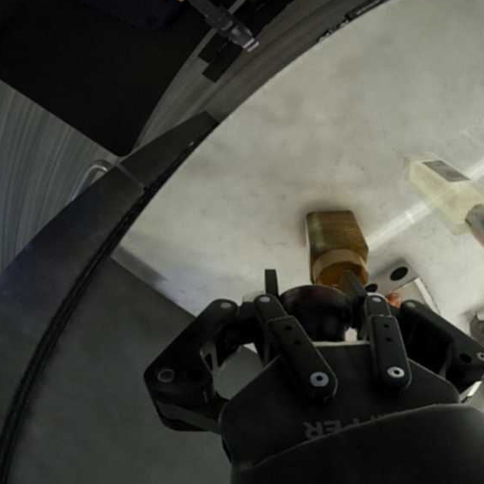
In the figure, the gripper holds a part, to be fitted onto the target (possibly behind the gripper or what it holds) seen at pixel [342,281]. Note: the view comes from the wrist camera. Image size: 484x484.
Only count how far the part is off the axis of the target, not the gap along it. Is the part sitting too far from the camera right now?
No
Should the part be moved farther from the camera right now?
Yes
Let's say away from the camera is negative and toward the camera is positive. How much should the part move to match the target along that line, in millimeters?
-12.1 mm
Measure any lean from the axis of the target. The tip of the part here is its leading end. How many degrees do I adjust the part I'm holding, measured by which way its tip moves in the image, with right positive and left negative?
-3.7°
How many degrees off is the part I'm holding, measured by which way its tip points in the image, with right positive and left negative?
3.7°
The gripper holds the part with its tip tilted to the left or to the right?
The tip is tilted to the right.
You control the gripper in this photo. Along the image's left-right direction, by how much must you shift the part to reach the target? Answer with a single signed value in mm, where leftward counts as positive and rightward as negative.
-22.8 mm
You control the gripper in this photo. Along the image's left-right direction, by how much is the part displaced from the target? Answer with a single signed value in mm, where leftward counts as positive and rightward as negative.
+22.8 mm
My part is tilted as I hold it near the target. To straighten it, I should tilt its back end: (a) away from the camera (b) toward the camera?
b
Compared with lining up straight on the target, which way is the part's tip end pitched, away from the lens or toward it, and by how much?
Toward the lens, 3.2°
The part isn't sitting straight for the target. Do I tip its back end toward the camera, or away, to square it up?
Toward
